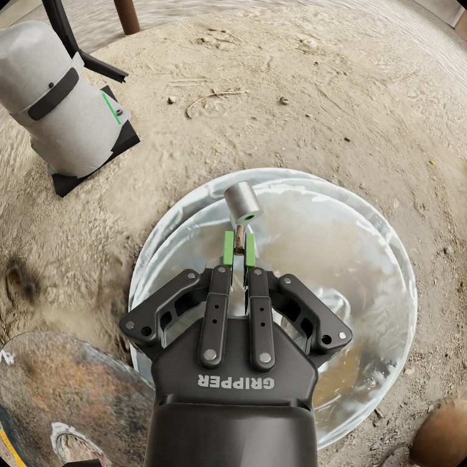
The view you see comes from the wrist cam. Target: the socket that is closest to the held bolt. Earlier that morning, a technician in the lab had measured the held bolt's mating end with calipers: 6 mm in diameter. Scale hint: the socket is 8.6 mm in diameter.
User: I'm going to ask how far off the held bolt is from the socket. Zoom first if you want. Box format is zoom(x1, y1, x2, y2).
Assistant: zoom(190, 180, 290, 280)
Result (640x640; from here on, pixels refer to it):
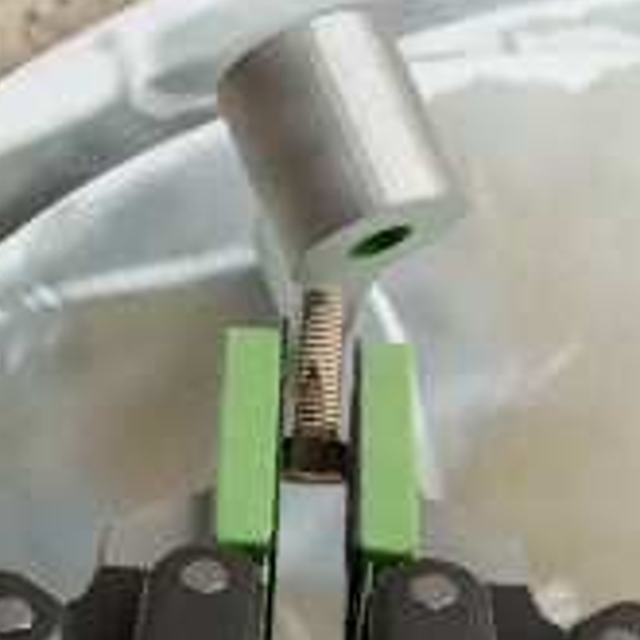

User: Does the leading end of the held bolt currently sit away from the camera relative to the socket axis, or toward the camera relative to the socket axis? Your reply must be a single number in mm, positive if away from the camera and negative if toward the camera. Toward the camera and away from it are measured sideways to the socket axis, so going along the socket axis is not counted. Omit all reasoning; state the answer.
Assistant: 1.8

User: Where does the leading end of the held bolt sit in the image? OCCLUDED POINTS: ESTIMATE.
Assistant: (325, 292)

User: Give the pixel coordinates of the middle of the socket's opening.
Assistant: (380, 242)

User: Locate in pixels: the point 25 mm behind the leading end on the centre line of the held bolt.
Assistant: (311, 479)

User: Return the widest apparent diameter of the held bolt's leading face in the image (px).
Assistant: 45 px

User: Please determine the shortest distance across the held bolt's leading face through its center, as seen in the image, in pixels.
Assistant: 13 px

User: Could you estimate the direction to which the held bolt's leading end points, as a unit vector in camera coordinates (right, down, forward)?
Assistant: [0.08, -0.97, 0.24]

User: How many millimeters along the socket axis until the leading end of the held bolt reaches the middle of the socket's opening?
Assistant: 2.9 mm

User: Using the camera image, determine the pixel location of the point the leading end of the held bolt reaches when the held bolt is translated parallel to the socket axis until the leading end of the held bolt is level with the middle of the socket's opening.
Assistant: (317, 272)

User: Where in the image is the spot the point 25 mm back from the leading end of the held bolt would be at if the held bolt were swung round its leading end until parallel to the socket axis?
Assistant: (396, 466)

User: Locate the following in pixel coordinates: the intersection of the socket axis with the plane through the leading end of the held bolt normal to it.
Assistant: (388, 262)
